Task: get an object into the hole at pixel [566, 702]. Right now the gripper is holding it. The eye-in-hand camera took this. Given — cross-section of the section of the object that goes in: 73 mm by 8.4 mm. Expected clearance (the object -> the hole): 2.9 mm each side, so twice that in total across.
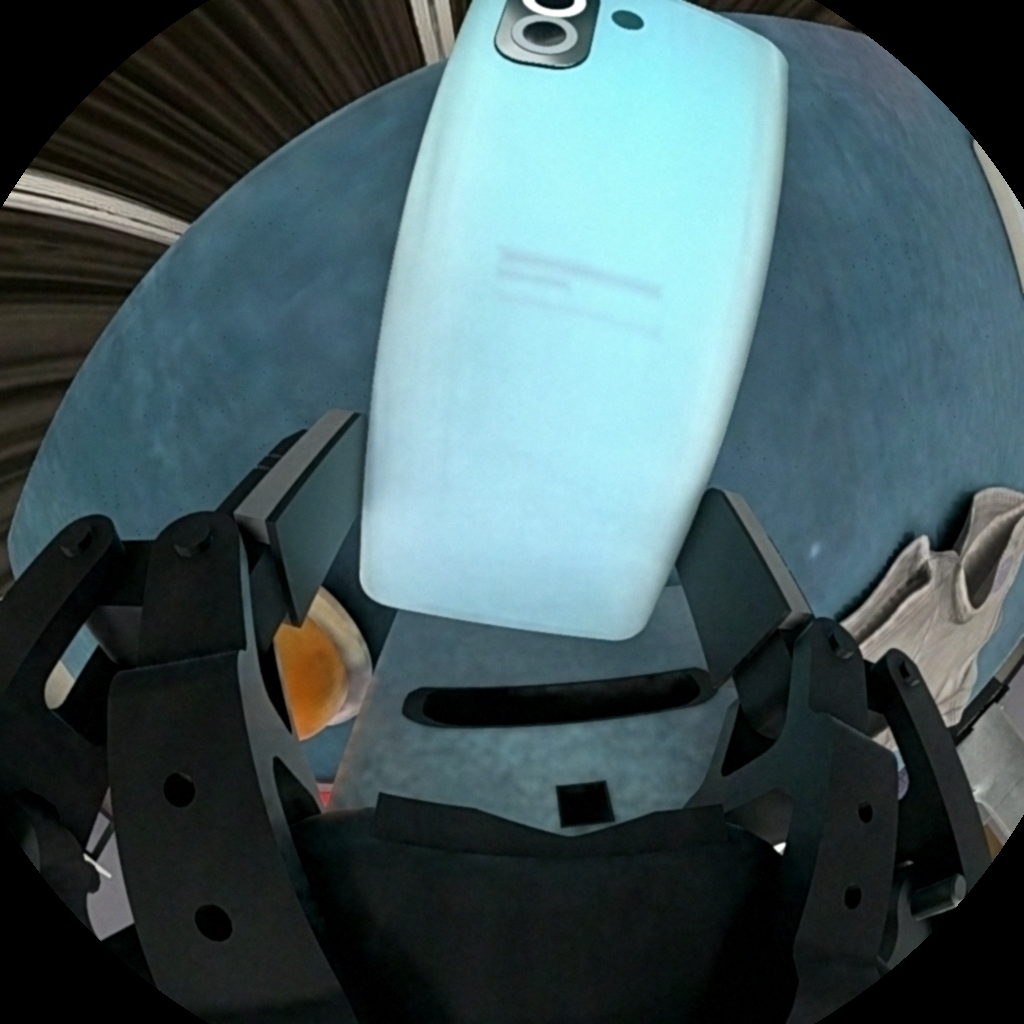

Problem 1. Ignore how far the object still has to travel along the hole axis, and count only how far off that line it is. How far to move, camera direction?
3.8 mm toward the camera.
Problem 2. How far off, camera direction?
3.8 mm too far from the camera.
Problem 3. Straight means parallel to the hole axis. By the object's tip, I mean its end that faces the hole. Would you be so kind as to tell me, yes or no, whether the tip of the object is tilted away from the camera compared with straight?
Yes
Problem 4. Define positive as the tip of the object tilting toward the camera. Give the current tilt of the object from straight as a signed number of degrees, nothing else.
-5
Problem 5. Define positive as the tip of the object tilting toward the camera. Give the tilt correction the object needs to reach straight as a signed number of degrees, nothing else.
5
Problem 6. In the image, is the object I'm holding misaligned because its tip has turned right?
No
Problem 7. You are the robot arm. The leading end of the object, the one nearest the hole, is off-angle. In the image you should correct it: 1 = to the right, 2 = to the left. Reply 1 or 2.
1
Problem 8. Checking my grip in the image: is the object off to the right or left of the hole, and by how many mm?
Left, 16.0 mm
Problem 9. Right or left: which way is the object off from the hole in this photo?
It's off to the left.
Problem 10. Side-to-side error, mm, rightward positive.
-16.0 mm
